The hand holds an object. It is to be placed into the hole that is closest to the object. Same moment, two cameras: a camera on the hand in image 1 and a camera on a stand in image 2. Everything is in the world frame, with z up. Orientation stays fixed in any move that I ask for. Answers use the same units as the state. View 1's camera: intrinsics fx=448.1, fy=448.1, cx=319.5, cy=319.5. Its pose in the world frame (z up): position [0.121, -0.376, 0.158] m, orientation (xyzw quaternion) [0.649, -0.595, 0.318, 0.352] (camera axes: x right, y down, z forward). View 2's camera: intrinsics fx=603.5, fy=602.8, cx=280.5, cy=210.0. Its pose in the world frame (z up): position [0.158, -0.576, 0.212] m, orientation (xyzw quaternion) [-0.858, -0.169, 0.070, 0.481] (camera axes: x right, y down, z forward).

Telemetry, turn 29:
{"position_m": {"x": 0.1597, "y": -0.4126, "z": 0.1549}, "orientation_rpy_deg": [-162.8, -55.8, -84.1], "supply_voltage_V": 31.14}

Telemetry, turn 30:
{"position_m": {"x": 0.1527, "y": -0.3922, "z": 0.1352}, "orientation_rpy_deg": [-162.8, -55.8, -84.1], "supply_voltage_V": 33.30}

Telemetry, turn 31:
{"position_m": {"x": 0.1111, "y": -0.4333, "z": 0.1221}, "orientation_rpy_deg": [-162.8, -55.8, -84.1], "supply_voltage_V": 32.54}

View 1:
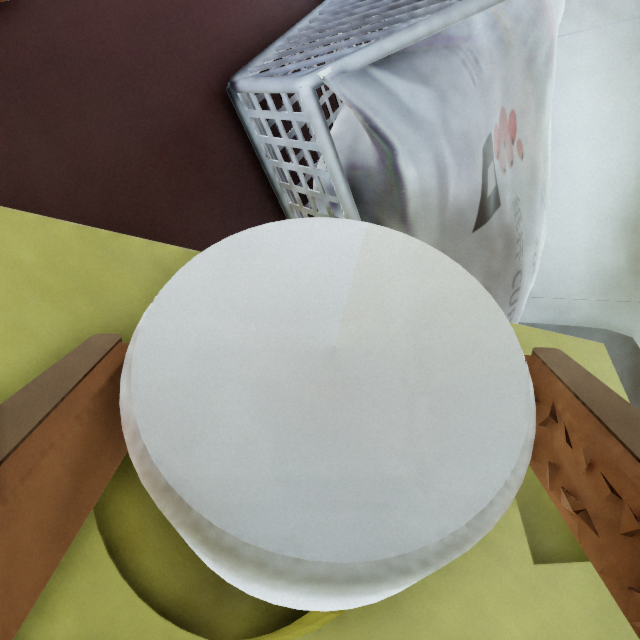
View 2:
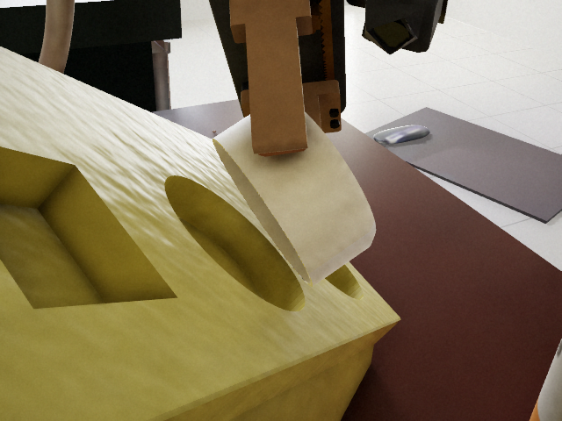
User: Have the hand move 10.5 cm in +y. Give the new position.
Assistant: {"x": 0.1111, "y": -0.3283, "z": 0.1221}

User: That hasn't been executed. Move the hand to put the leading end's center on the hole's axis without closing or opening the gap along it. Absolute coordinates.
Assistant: {"x": 0.1106, "y": -0.4287, "z": 0.1198}
